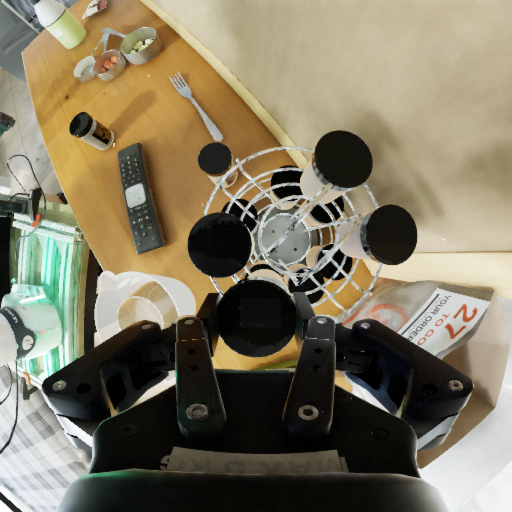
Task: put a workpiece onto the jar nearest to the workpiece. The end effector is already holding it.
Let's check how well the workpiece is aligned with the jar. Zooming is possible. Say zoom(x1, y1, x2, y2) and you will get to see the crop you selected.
zoom(180, 230, 340, 390)
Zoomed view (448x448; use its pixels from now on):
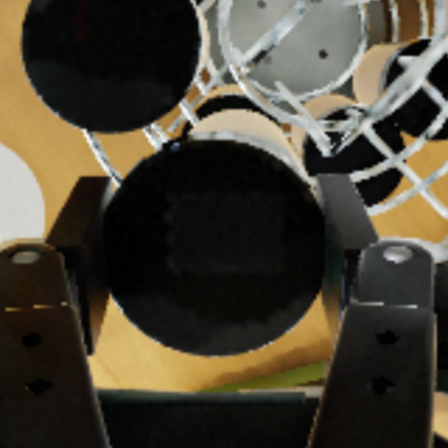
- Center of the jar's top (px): [237, 211]
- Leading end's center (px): [215, 236]
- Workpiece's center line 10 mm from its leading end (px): [213, 250]
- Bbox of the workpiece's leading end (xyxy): [108, 130, 322, 335]
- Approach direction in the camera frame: [0.03, -0.04, 1.00]
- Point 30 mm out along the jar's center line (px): [237, 242]
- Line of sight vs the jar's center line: 13°
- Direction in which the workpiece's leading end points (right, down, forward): [0.04, -0.04, 1.00]

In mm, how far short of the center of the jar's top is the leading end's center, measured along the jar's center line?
Unclear from nearly end-on: probably 23 to 44 mm. A side view would settle it.
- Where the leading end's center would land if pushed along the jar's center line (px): [219, 195]
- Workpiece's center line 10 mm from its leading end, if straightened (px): [213, 250]

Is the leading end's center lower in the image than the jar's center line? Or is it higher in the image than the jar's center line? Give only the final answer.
Higher

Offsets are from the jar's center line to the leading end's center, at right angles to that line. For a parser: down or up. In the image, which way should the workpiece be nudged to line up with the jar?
down

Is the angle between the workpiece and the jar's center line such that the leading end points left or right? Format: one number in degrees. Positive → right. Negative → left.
0

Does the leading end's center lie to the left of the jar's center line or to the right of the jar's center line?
Left

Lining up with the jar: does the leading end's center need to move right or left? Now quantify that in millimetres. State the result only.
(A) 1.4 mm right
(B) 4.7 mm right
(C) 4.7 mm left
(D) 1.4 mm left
B
